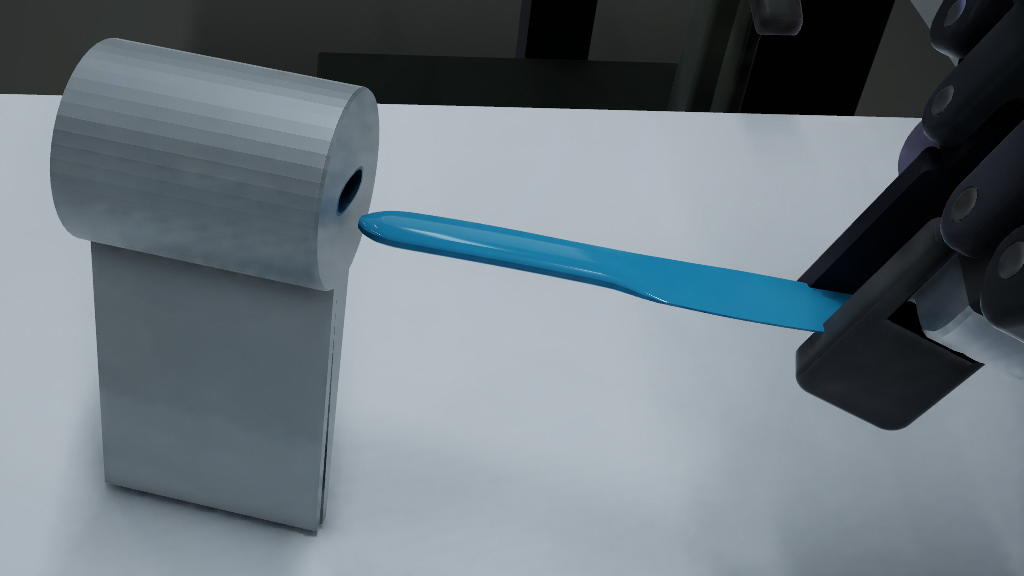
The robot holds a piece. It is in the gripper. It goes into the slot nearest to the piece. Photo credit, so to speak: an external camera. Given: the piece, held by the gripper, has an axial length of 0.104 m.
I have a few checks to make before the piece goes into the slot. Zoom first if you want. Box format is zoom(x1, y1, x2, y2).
zoom(260, 40, 560, 340)
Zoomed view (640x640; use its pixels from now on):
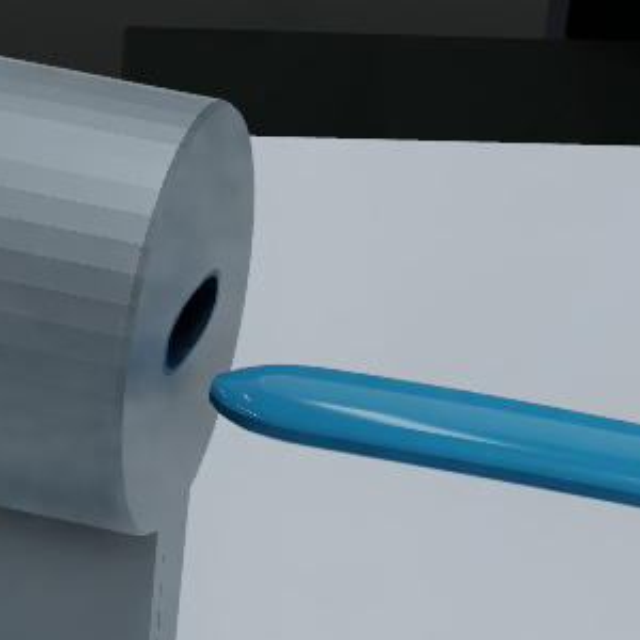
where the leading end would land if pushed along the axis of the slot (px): [184, 381]
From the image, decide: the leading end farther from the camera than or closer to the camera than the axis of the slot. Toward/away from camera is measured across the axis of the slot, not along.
farther
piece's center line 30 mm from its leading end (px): [570, 453]
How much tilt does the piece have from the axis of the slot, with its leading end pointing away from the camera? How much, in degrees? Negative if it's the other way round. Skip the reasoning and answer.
1
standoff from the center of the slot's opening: 2.5 mm
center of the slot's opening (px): [192, 321]
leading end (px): [214, 387]
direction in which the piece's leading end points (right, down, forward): [-0.98, -0.18, 0.11]
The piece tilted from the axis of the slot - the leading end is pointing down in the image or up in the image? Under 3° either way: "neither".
neither
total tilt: 2°
